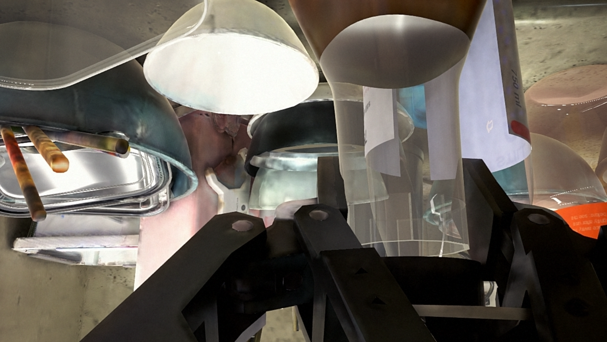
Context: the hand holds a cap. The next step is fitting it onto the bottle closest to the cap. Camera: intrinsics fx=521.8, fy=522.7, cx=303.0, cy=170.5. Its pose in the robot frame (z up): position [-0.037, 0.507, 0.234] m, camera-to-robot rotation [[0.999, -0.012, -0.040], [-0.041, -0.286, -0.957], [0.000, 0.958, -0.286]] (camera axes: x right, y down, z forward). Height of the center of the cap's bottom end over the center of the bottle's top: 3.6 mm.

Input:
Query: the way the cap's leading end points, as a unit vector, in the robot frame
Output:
[0.02, 0.01, -1.00]
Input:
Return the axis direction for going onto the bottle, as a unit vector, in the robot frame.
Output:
[0.00, 0.00, -1.00]
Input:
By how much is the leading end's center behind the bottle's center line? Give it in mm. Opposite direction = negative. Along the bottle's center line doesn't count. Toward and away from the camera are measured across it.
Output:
5
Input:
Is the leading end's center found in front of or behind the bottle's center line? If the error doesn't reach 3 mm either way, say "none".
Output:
behind
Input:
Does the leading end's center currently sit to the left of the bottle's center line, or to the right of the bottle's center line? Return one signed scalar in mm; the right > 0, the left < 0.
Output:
0
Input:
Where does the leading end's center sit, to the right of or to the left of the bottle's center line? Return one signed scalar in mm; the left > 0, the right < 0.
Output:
0
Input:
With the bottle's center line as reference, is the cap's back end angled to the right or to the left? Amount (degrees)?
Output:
left, 1°
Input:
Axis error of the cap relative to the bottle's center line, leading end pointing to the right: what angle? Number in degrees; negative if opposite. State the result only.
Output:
1
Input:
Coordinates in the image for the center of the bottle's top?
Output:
[404, 249]
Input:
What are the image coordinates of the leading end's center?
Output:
[407, 264]
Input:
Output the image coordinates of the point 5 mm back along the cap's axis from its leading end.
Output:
[407, 282]
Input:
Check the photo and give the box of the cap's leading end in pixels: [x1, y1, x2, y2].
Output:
[337, 256, 481, 270]
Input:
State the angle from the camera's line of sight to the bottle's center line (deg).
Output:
82°
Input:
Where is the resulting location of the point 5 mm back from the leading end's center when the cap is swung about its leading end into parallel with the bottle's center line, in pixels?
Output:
[408, 282]
